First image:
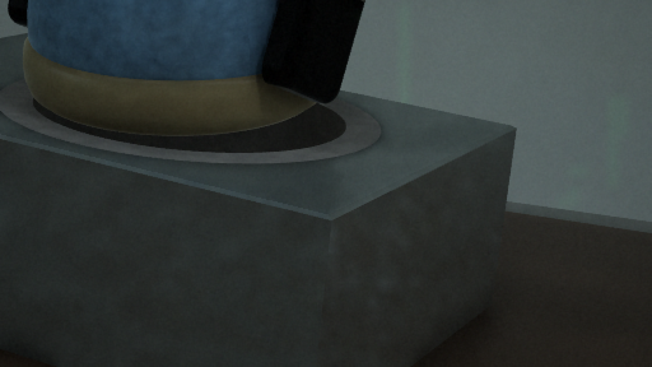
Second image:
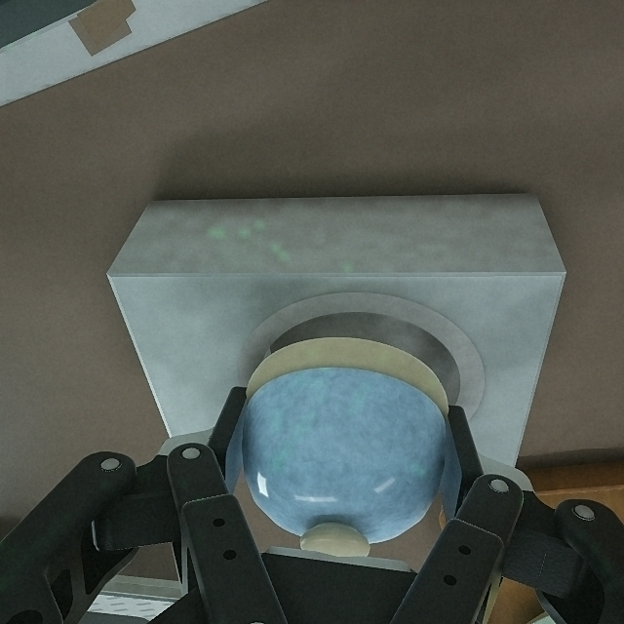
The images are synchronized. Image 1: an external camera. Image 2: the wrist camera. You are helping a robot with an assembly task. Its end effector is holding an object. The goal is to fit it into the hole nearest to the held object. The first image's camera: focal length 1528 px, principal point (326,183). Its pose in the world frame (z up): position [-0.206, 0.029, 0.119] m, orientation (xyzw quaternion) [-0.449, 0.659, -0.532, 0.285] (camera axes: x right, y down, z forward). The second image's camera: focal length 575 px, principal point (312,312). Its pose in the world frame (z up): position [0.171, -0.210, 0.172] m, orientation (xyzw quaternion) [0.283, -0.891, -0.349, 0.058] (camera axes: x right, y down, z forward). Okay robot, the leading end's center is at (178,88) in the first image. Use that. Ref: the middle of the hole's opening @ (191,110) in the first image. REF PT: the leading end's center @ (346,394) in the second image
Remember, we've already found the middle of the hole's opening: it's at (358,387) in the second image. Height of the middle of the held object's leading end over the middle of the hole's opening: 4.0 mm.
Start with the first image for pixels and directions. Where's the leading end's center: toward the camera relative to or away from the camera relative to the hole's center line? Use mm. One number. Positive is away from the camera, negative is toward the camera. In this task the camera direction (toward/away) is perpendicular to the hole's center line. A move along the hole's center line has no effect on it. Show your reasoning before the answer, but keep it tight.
The first image: leading end at (178,88), hole at (191,110)
The second image: leading end at (346,394), hole at (358,387)
Let g be the gap along the axis, d the offset away from the first image's camera, and s the offset to the right in the first image
s ≈ -3.0 mm
In the first image it looks 4.4 mm out along the axis: 0.97 g + 0.23 d = 4.4
In the second image it looks 2.8 mm out along the axis: 0.75 g - 0.55 d - 0.37 s = 2.8
Solving: g = 4.0 mm, d = 2.4 mm
Answer: 2.4

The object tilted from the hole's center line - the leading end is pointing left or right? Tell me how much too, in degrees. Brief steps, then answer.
Leading end at (178,88)
10 mm back along its center line: (178,43)
If it were straight, that would be at (182,42)
The difference has a component of 3.8 px left
At about 4.75 px/mm, that's 3.8 / 4.75 = 0.8 mm
Its tail end leans asin(0.8 / 10) = 5° that way, so its leading end points right
Answer: Right, 5°

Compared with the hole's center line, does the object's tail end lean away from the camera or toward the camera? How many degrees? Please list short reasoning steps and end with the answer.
If it were straight, the object would be seen about 77° from end-on
It's seen about 72° from end-on
Its tail end leans 77 - 72 = 5° toward the camera, so its leading end points away from the camera
Answer: Toward, 5°

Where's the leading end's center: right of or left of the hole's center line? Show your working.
Leading end at (178,88), hole at (191,110)
Gap along the axis ≈ 4.0 mm
Pushed straight in, it lands at (177,106)
Its miss has a component of 14.0 px left
Scale that way ≈ 4.7 px/mm
Offset = 14.0 / 4.7 = 3.0 mm
Answer: Left
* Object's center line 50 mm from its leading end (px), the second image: (334,549)
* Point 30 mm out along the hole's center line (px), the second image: (354,463)
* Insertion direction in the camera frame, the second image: [0.10, -0.66, 0.75]
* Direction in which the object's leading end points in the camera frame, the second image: [0.10, -0.74, 0.66]
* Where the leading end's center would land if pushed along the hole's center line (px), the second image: (347,385)
